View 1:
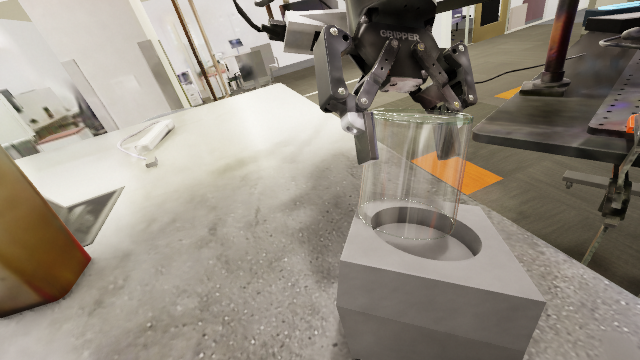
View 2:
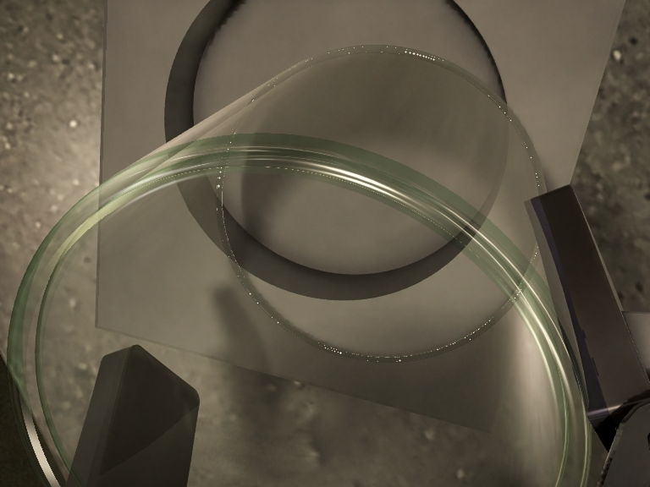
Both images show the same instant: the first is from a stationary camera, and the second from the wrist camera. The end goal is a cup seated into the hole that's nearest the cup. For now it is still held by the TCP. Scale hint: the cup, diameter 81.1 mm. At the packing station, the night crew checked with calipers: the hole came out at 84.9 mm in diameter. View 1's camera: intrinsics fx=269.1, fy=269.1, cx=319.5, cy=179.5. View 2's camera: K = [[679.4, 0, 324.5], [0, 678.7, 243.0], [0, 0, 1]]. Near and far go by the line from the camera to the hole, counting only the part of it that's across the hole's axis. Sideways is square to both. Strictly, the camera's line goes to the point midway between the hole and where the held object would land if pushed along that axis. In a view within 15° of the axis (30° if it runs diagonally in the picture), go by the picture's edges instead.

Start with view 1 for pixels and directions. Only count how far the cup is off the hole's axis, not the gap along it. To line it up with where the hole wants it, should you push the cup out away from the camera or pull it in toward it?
Pull in
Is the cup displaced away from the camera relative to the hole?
Yes
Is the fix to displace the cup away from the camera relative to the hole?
No
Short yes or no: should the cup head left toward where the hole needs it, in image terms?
No
